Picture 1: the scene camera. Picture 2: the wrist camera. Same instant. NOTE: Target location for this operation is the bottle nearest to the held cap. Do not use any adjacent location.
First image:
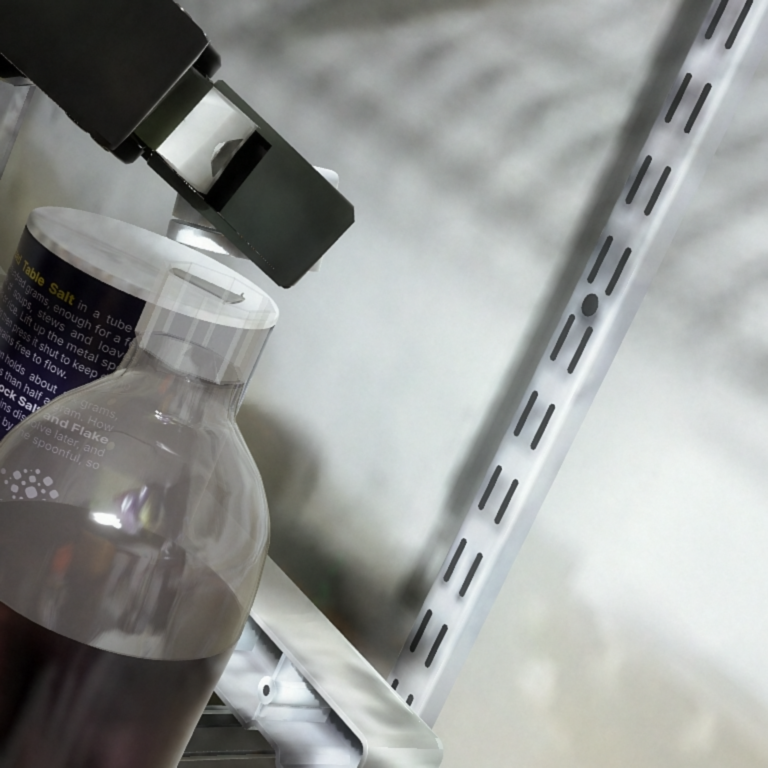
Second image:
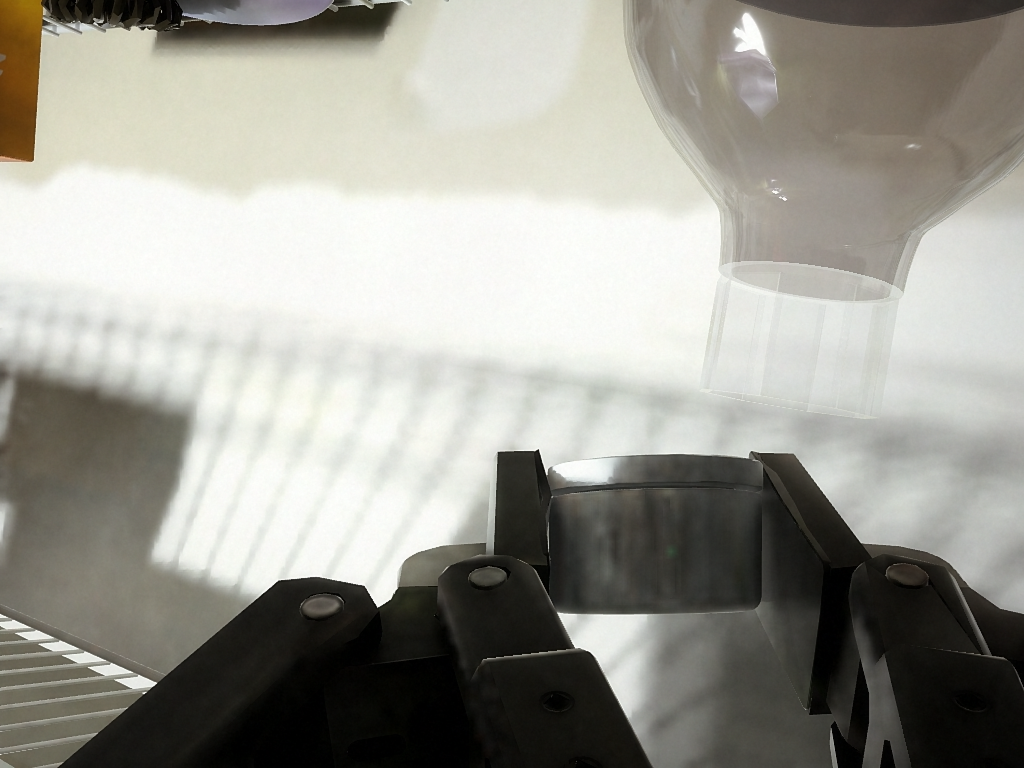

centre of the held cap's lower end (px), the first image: [242, 254]
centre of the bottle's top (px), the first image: [220, 286]
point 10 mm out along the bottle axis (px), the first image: [237, 243]
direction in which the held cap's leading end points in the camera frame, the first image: [-0.22, 0.97, 0.11]
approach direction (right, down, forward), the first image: [-0.40, 0.88, 0.26]
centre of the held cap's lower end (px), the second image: [653, 466]
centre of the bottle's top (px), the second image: [785, 405]
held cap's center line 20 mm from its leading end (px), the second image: [658, 607]
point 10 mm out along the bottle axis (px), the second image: [773, 472]
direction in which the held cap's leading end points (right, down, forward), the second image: [-0.01, -0.98, 0.19]
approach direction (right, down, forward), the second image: [0.18, -0.98, 0.03]
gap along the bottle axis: 12.3 mm
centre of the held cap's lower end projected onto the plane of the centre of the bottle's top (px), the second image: [668, 383]
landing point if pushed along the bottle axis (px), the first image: [220, 308]
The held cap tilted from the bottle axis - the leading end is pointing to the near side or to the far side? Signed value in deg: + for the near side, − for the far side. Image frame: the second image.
-7
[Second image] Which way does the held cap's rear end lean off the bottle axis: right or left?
right
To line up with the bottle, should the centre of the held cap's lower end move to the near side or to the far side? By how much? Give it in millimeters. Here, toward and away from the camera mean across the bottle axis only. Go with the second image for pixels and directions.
far side, 3.7 mm
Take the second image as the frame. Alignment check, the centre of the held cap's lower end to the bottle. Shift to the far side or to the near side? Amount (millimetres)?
far side, 3.7 mm
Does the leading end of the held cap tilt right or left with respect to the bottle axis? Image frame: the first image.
right
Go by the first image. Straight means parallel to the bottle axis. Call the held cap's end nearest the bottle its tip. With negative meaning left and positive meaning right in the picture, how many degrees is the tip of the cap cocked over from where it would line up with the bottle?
10°
